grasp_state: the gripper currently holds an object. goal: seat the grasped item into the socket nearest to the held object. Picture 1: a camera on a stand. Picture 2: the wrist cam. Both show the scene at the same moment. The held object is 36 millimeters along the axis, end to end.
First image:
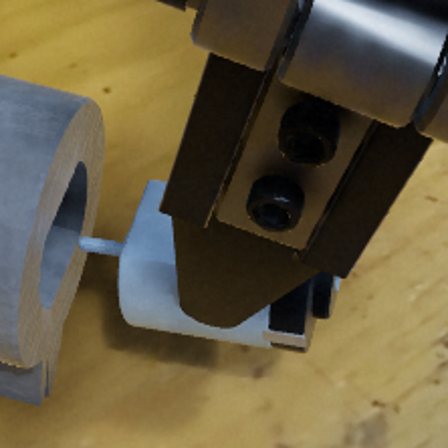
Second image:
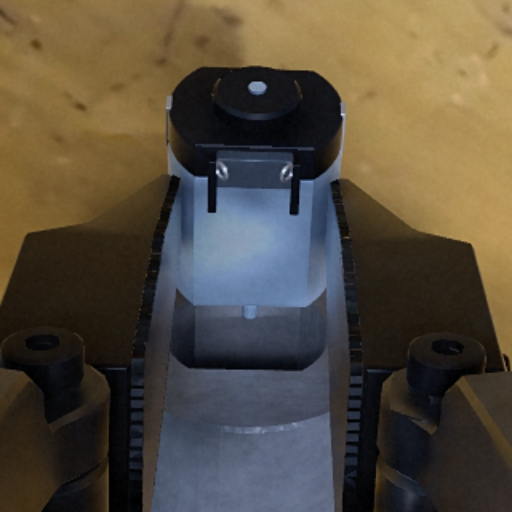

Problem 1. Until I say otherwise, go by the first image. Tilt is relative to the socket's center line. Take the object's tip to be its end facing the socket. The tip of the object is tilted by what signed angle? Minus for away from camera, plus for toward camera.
-7°
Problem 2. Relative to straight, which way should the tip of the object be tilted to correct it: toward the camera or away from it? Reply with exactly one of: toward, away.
toward
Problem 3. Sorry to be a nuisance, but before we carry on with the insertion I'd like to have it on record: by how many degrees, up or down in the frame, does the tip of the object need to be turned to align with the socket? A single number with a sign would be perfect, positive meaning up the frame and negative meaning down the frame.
+5°
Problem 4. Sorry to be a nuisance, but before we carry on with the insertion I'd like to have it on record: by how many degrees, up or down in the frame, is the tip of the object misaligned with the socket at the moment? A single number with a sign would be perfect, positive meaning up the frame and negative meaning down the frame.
-5°
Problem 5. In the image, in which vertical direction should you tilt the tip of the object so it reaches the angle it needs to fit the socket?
Up
